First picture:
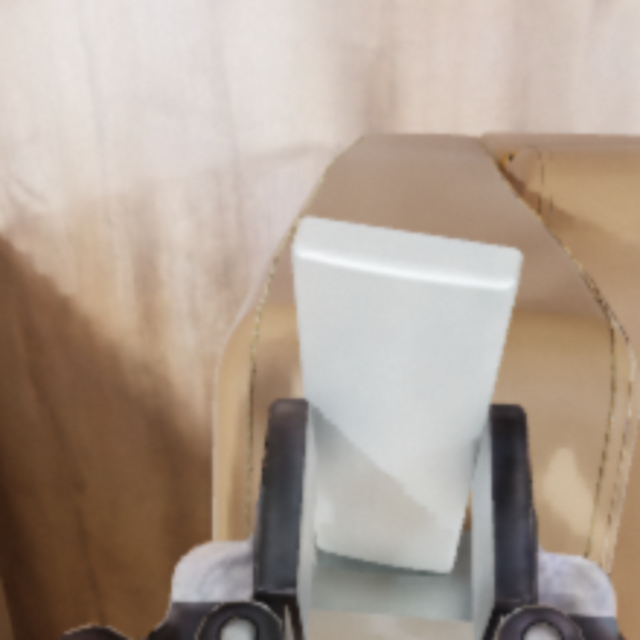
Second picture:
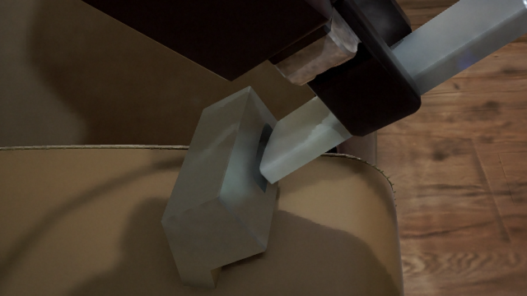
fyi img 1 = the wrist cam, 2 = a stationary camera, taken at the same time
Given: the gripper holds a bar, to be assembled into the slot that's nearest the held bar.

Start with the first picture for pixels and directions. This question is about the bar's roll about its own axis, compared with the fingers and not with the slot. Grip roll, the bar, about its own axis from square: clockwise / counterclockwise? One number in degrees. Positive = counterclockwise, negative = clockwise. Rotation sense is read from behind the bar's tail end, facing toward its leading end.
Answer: -9

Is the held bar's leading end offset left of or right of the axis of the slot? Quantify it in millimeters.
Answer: 0.7 mm right

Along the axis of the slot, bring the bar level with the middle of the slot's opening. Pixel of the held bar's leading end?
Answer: (384, 560)

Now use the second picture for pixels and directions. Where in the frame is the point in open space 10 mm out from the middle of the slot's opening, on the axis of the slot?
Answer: (289, 143)

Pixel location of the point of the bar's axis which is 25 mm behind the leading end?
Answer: (331, 113)

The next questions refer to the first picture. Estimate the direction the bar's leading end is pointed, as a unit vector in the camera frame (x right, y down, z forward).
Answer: [-0.01, 0.43, 0.90]

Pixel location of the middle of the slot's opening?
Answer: (381, 558)

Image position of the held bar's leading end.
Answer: (385, 551)

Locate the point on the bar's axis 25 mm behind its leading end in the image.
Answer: (388, 495)

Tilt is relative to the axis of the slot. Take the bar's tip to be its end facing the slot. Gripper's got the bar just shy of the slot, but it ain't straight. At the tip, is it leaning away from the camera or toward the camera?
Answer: Away

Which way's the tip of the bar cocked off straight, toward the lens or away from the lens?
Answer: Away

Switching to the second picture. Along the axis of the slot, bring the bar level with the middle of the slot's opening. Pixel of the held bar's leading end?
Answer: (263, 154)

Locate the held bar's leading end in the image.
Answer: (272, 150)

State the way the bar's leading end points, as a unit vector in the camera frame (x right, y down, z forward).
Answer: [-0.72, 0.46, 0.52]

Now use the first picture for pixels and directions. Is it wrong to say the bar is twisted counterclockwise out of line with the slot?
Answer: Yes

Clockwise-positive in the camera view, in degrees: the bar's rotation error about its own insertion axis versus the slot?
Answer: 6°

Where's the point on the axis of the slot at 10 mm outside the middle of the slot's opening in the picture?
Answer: (382, 531)

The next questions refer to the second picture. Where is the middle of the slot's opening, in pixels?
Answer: (264, 154)
